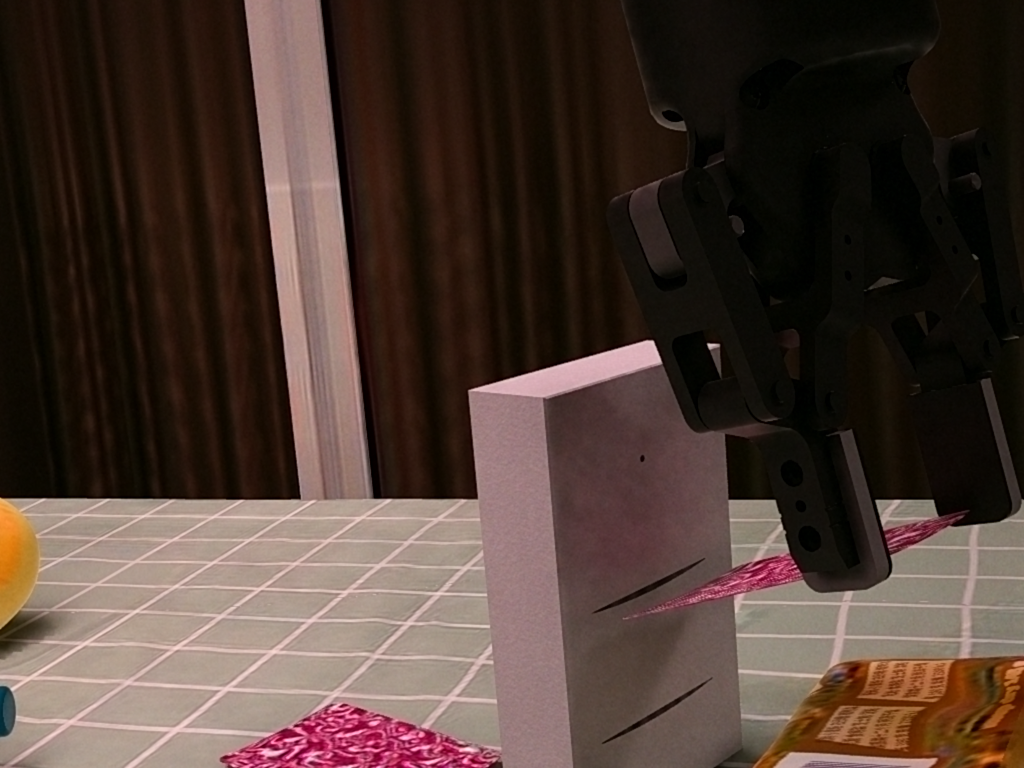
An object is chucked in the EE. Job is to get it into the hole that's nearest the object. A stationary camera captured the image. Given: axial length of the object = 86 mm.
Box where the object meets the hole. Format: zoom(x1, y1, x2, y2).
zoom(524, 268, 1024, 768)
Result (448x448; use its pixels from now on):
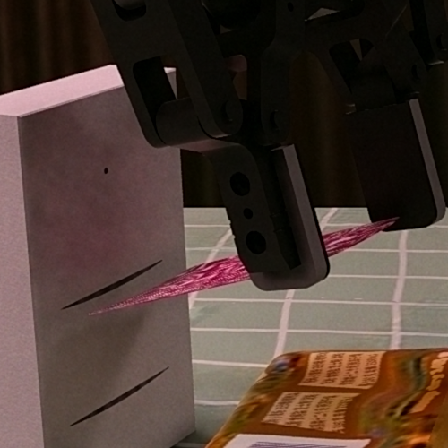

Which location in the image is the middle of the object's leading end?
(140, 291)

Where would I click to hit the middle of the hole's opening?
(114, 286)

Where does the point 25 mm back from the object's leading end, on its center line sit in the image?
(195, 279)

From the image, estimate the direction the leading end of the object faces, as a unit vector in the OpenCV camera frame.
[-0.62, 0.27, 0.74]

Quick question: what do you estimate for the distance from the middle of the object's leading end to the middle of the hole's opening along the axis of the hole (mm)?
11.3

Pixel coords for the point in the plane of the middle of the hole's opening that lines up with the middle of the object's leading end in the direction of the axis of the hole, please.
(113, 286)

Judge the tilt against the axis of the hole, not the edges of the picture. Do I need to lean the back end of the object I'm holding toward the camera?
No.

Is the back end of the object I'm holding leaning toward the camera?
Yes.

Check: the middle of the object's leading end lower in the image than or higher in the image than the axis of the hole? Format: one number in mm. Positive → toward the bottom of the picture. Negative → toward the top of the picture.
0.1

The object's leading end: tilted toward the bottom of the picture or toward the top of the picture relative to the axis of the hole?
Down

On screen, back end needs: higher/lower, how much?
Lower, 17°
